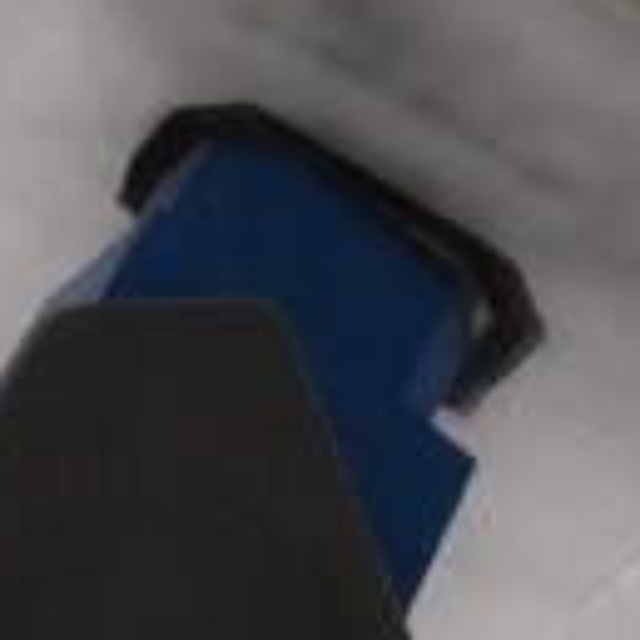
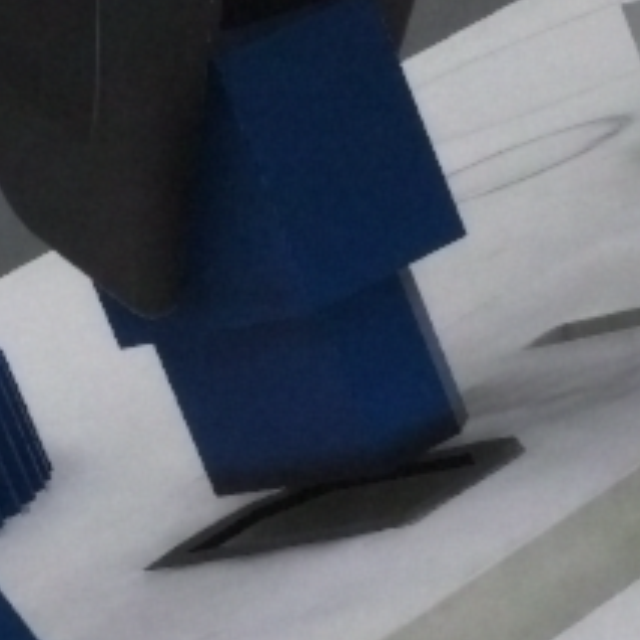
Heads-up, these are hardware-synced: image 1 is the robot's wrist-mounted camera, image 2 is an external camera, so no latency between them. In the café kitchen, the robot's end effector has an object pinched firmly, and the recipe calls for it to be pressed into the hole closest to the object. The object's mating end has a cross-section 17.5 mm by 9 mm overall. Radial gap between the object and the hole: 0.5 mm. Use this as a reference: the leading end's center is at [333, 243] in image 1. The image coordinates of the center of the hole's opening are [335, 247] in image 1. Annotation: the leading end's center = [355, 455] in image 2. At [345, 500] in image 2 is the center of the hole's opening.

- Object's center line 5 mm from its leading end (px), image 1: [297, 309]
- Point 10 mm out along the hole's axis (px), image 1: [264, 383]
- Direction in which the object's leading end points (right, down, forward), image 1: [0.37, -0.69, 0.62]
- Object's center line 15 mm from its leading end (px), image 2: [258, 213]
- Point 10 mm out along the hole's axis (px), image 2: [280, 339]
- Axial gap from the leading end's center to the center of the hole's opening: 2 mm
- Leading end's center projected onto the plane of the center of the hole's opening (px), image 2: [367, 483]
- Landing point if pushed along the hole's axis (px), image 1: [346, 219]
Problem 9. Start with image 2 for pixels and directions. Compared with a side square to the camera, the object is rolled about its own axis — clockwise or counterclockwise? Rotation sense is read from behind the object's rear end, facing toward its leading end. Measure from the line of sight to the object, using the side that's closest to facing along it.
Counterclockwise
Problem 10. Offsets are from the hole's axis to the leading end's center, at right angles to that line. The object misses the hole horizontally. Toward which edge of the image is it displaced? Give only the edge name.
right
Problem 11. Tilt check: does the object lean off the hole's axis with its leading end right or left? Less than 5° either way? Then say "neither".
neither
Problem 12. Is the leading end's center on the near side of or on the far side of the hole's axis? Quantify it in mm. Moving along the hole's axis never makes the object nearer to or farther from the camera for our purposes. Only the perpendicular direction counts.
2 mm to the far side
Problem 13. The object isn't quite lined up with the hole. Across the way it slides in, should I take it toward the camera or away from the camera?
toward
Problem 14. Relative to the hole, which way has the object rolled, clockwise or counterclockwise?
Clockwise
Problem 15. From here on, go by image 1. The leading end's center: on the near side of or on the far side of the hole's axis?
Near side
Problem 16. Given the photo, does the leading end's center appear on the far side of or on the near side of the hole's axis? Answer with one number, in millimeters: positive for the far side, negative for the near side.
-3
